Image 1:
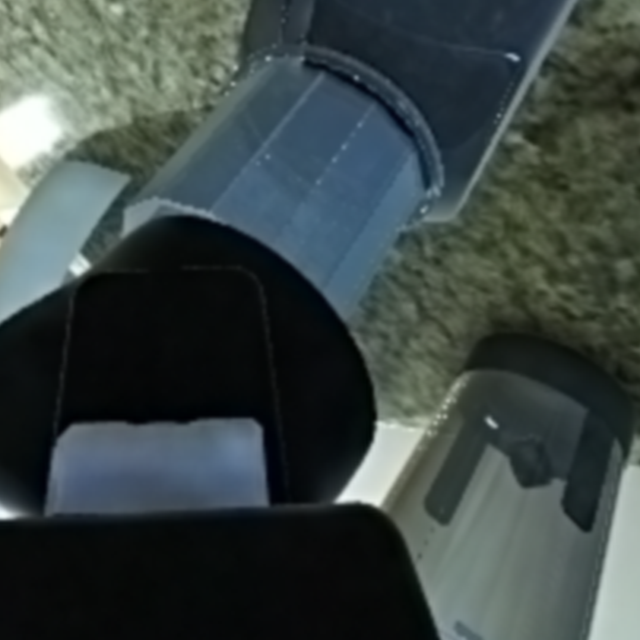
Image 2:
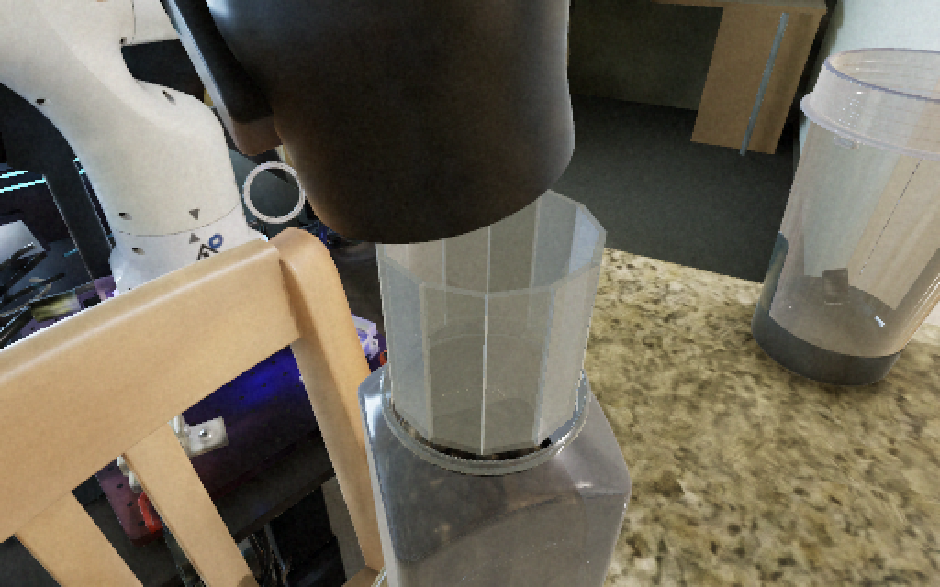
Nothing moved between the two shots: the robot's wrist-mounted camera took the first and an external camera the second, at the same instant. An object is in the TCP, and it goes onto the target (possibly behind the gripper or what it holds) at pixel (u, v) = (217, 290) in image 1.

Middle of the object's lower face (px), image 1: [231, 352]
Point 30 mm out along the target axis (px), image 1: [104, 442]
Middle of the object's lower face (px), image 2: [438, 157]
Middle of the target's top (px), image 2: [489, 228]
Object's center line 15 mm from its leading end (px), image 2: [415, 72]
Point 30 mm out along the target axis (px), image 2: [495, 45]
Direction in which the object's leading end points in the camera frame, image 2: [0.20, 0.70, 0.68]
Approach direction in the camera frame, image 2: [-0.01, 0.80, 0.59]
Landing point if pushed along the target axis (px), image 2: [440, 211]
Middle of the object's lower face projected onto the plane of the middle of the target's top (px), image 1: [267, 299]

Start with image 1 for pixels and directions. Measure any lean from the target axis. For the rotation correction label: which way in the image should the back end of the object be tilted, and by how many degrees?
Right, 6°

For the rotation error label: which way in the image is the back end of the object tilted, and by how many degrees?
Left, 6°

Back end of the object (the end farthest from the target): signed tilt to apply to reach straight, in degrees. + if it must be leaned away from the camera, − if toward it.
13°

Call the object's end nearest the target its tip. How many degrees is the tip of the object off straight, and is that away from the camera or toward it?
13°, away from the camera

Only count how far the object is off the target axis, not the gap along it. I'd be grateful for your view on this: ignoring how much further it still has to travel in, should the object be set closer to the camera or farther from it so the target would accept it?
farther

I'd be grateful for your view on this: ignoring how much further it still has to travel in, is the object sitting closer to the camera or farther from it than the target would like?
closer

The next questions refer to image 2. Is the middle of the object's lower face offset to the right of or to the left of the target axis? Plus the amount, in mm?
8.9 mm left

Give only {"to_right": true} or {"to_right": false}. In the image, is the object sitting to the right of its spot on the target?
{"to_right": false}
